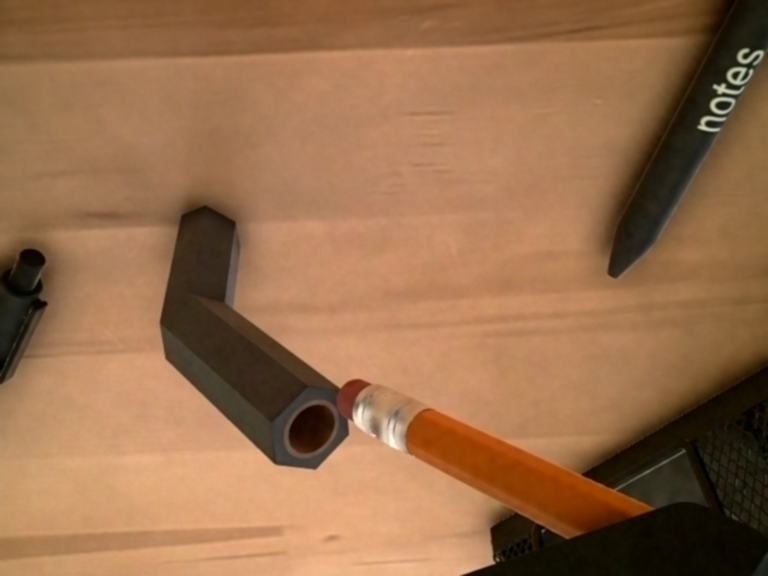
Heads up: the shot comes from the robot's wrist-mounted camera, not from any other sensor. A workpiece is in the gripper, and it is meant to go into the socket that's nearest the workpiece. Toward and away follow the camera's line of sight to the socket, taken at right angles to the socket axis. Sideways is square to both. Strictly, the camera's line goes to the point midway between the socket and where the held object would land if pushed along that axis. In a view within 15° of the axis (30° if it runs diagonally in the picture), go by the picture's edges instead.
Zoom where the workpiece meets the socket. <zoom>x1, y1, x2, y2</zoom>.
<zoom>270, 240, 520, 490</zoom>
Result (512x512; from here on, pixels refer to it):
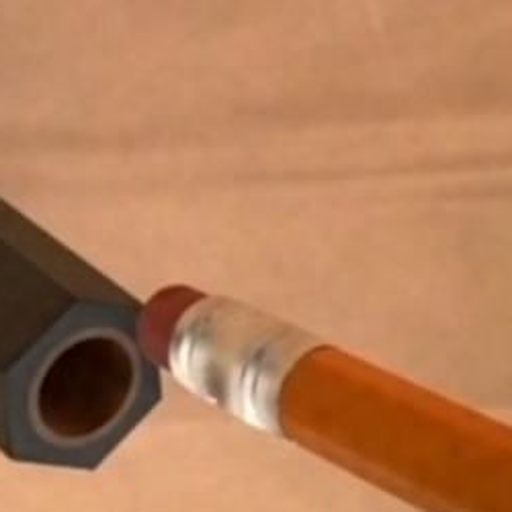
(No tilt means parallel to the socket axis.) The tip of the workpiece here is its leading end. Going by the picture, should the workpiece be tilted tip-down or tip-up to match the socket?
tip-up
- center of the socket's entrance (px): [86, 387]
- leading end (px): [166, 321]
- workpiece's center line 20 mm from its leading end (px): [332, 403]
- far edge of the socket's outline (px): [118, 411]
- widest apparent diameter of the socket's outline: 112 px
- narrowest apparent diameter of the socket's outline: 82 px
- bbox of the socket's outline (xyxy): [37, 336, 133, 437]
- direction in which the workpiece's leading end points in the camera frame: [-0.62, -0.20, 0.76]
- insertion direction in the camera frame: [-0.57, -0.31, 0.76]
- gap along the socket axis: 6.9 mm
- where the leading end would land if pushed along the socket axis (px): [120, 287]
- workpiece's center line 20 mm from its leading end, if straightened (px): [319, 435]
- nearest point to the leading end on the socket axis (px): [130, 424]
